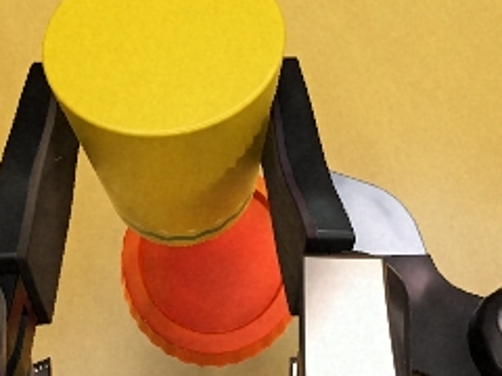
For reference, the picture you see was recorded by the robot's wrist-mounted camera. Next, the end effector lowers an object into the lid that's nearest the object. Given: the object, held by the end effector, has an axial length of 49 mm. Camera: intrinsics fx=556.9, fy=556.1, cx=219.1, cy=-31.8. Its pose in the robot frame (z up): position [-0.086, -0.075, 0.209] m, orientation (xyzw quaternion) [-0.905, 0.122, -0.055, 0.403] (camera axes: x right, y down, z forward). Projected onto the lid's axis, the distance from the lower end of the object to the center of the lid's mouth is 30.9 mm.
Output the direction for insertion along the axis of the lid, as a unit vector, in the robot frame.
[0.00, 0.00, -1.00]

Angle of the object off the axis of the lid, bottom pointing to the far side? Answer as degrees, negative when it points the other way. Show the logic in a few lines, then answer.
Bottom at [182, 170]
30 mm back along its center line: [173, 93]
If it were straight, that would be at [176, 93]
The difference has a component of 0.6 px to the far side
At about 4.24 px/mm, that's 0.6 / 4.24 = 0.1 mm
Its top leans asin(0.1 / 30) = 0° that way
Answer: 0

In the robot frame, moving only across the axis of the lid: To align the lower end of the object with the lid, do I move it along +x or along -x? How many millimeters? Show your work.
Move right ≈ 6.5 mm, along [0.98, -0.19, 0.00]
Move to the far side ≈ -5.4 mm, along [0.19, 0.98, 0.00]
x: 6.5 × 0.98 + -5.4 × 0.19 = 5.3 mm
Answer: 5.3 mm +x

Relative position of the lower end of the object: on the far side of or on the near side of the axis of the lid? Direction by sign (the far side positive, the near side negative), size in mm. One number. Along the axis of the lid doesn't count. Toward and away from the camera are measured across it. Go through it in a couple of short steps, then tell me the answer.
Bottom at [182, 170], lid at [213, 246]
Gap along the axis ≈ 30.9 mm
Pushed straight in, it lands at [187, 227]
Its miss has a component of 20.8 px to the far side
Scale that way ≈ 3.85 px/mm
Offset = 20.8 / 3.85 = 5.4 mm
Answer: 5.4

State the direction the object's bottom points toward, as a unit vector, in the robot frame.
[0.02, -0.01, -1.00]

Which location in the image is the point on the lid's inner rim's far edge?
[208, 175]

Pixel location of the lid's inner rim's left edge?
[138, 252]

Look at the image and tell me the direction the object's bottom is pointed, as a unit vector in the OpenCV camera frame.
[0.02, 0.74, 0.67]
